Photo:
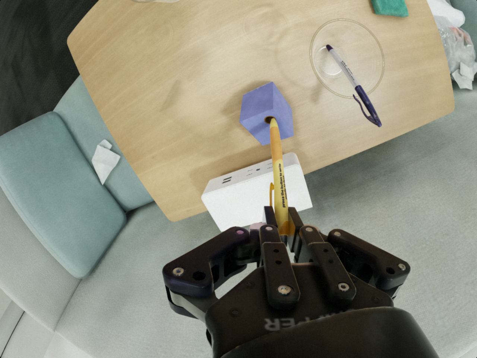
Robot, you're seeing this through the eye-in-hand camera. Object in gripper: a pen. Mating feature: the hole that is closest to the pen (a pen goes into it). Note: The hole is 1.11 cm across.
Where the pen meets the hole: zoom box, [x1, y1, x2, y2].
[220, 80, 320, 180]
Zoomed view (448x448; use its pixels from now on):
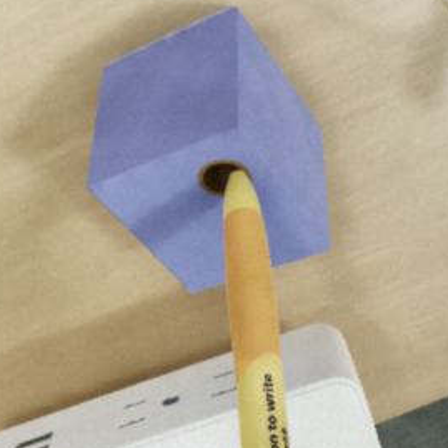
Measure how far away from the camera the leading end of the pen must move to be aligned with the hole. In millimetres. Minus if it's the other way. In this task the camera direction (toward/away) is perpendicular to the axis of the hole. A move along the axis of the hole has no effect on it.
2.9
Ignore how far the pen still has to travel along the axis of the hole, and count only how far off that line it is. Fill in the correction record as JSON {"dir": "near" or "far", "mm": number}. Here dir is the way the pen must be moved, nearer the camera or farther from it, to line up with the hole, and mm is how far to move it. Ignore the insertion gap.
{"dir": "far", "mm": 2.9}
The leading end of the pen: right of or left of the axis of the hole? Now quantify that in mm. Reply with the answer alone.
right, 3.3 mm
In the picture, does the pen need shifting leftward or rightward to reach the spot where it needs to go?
It needs shifting leftward.
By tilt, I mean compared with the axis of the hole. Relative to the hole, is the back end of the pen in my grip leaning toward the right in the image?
Yes
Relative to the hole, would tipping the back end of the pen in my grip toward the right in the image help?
No
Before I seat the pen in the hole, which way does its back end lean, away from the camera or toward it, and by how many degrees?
Toward the camera, by 4 degrees.
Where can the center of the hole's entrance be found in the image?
(224, 178)
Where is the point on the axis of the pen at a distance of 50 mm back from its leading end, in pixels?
(254, 333)
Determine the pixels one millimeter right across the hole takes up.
3.9
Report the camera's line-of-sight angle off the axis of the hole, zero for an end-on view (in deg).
46°
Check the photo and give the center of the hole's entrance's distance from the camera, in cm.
23.5 cm
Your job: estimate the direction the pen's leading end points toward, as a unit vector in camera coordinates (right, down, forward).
[0.03, -0.86, 0.51]
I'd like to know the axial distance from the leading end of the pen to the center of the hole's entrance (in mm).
1.5 mm
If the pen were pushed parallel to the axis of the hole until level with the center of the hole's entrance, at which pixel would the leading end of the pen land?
(237, 171)
